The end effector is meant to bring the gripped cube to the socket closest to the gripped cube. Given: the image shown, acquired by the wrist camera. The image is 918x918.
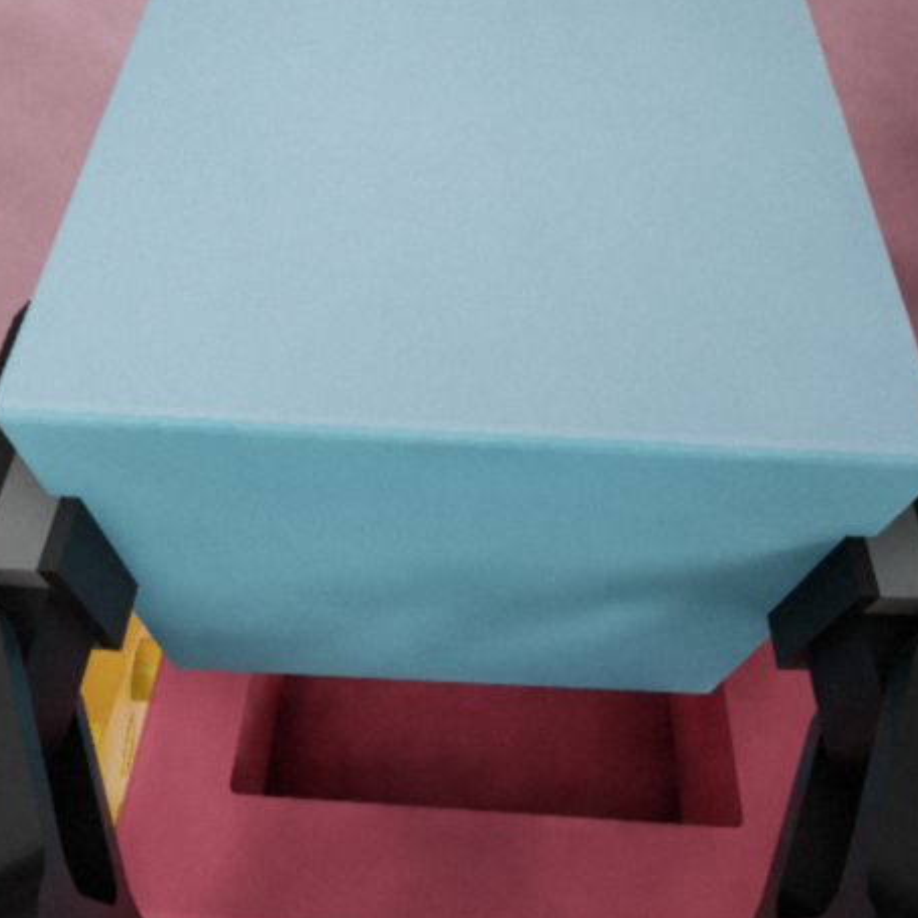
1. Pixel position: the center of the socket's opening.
[492, 563]
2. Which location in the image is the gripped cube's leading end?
[452, 437]
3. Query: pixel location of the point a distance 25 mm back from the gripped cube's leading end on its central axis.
[460, 352]
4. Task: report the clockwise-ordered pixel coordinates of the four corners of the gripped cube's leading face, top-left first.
[260, 246], [658, 267], [712, 696], [170, 670]
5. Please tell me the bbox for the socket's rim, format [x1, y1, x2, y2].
[227, 371, 744, 828]
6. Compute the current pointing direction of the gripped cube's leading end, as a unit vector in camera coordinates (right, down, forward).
[-0.05, 0.63, 0.78]
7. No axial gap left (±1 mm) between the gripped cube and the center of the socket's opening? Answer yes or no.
no
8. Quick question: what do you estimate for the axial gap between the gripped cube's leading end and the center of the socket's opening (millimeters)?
27.1
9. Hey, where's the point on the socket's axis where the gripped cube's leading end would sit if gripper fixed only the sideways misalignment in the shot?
[506, 483]
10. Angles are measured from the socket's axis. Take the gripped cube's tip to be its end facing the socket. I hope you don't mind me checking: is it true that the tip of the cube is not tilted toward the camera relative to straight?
Yes
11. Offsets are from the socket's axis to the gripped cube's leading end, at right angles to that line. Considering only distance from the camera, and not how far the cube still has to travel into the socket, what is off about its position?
It is too far from the camera
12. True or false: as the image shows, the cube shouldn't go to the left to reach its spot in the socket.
True
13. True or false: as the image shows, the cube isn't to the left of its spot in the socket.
False
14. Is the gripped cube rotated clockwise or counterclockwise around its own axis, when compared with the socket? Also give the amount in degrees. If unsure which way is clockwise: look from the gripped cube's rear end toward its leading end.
1.1° counterclockwise
